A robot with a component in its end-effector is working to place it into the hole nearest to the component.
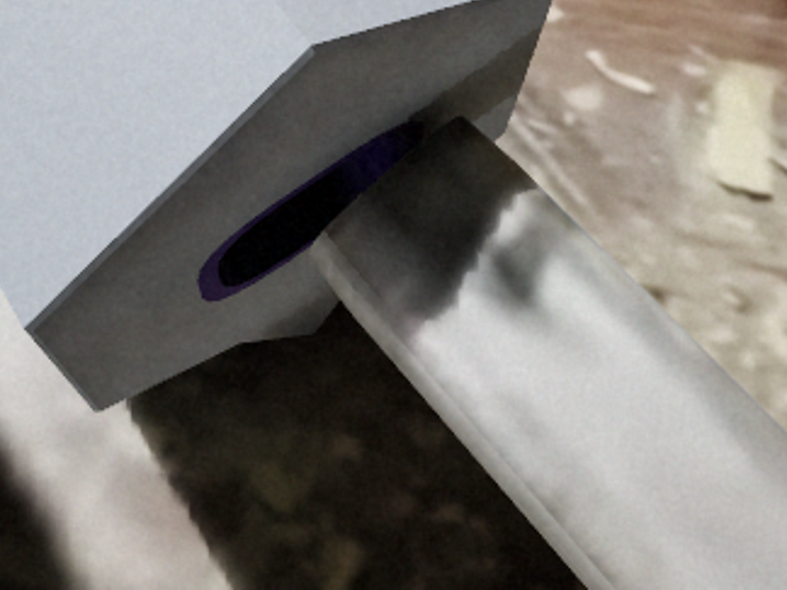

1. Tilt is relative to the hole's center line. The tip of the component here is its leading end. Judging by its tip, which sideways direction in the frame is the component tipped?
Left
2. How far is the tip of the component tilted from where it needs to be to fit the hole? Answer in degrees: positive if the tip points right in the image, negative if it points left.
-4.4°
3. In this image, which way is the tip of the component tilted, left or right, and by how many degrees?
Left, 4.4 degrees
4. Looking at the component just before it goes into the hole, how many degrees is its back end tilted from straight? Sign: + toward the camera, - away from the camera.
-7.9°
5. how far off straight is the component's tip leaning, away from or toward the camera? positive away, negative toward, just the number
-7.9°
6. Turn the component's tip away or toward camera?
away
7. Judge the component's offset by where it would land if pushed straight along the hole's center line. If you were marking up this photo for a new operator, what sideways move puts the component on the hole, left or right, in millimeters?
Left, 8.7 mm
